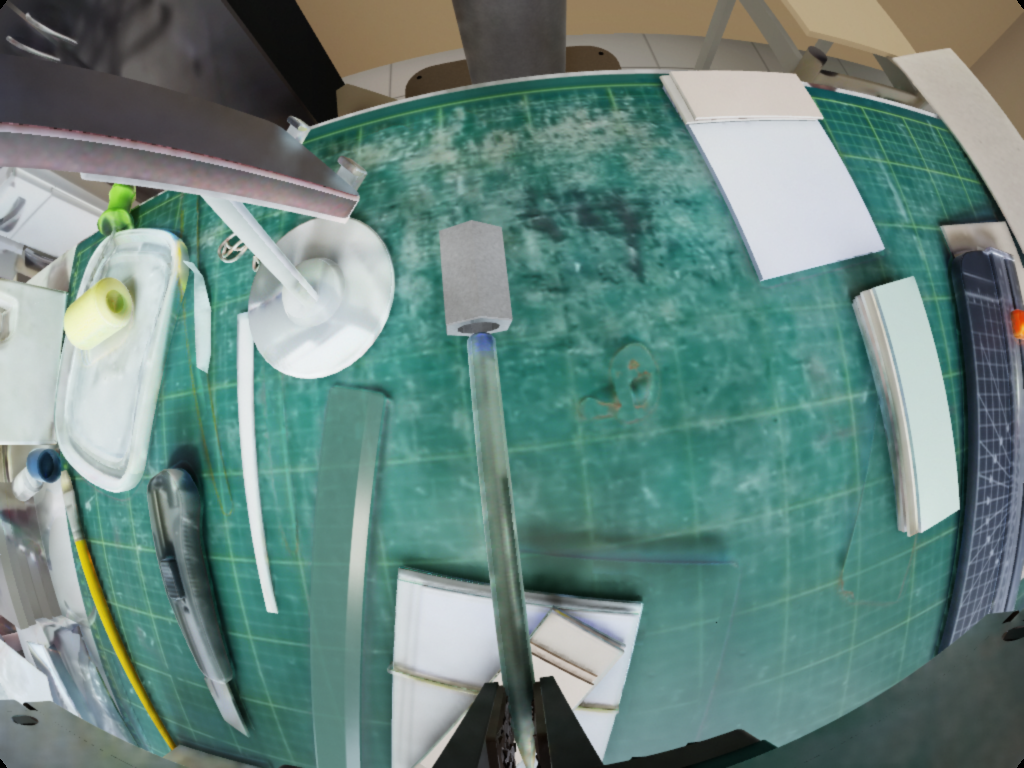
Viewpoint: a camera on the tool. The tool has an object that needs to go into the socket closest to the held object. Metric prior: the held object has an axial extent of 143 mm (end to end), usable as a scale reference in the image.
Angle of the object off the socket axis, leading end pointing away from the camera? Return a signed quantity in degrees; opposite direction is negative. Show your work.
If it were straight, the object would be seen about 77° from end-on
It's seen about 63° from end-on
Its tail end leans 77 - 63 = 14° toward the camera, so its leading end points away from the camera
So: 14
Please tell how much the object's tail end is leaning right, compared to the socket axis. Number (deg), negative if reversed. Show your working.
Leading end at (480, 337)
50 mm back along its center line: (496, 489)
If it were straight, that would be at (497, 489)
The difference has a component of 1.1 px left
At about 3.24 px/mm, that's 1.1 / 3.24 = 0.3 mm
Its tail end leans asin(0.3 / 50) = 0° that way
So: 0
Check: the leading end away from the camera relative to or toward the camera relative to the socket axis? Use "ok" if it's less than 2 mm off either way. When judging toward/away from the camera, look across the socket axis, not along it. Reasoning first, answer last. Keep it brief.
Leading end at (480, 337), socket at (478, 328)
Gap along the axis ≈ 5.8 mm
Pushed straight in, it lands at (479, 320)
Its miss has a component of 7.4 px toward the camera
Scale that way ≈ 0.75 px/mm
Offset = 7.4 / 0.75 = 9.9 mm
So: Toward
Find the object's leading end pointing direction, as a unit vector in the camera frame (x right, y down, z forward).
[-0.11, -0.93, 0.35]
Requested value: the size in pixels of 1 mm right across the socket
2.8
